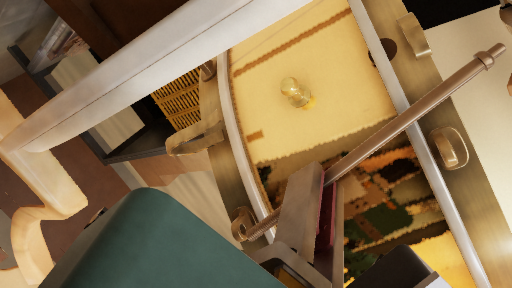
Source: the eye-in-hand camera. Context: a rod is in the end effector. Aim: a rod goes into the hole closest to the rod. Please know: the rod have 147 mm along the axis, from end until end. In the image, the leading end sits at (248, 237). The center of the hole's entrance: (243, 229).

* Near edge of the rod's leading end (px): (245, 238)
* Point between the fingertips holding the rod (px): (316, 182)
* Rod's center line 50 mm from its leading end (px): (320, 183)
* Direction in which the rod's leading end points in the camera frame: [-0.72, 0.62, 0.33]
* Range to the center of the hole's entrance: 21.2 cm
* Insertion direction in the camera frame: [-0.84, 0.40, 0.36]
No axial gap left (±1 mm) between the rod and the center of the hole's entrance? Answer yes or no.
No
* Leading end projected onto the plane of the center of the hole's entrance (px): (239, 240)
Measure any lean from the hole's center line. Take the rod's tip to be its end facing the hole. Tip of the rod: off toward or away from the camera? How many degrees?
Away, 2.2°
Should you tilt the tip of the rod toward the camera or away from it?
toward
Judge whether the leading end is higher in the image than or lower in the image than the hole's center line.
Lower
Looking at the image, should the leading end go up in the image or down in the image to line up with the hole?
Up
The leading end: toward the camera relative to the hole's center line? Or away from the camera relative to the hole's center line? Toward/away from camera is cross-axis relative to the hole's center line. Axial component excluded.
Toward
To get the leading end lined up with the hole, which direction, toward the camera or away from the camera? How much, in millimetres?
Away, 8.7 mm
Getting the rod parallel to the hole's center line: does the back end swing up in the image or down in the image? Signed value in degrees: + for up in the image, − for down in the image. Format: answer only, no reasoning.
-14.7
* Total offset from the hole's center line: 10.1 mm
